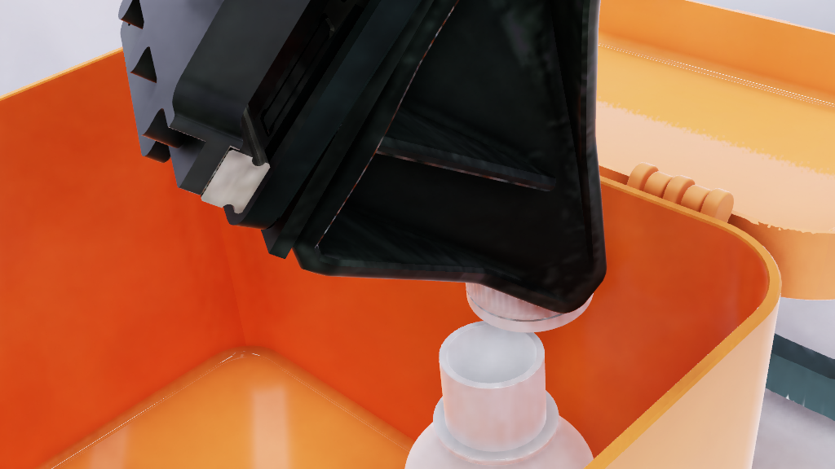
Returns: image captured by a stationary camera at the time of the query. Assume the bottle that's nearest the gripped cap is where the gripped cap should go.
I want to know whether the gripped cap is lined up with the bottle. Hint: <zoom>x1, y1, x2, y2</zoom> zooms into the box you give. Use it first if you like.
<zoom>400, 130, 710, 440</zoom>
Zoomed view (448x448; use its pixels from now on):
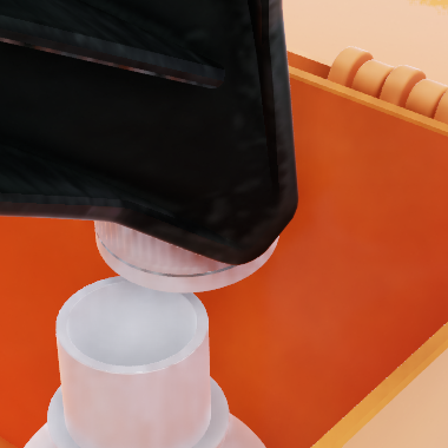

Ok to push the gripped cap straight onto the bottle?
Not yet. Tilt the gripped cap's tail end 4° farther from the camera, pivoting on its lower end. Move the gripped cap 9.1 mm left and 12.9 mm closer to the camera. Then slide it straight on.

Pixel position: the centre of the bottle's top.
[131, 321]

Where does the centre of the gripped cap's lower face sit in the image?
[186, 231]

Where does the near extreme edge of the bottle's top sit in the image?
[132, 373]

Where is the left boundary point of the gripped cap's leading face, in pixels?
[95, 236]

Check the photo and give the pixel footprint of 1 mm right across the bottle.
6.7

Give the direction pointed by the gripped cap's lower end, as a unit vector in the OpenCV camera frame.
[0.11, 0.79, 0.61]

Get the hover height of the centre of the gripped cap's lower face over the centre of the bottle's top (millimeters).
6.8 mm

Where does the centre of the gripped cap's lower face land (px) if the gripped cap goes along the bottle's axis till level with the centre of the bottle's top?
[188, 265]
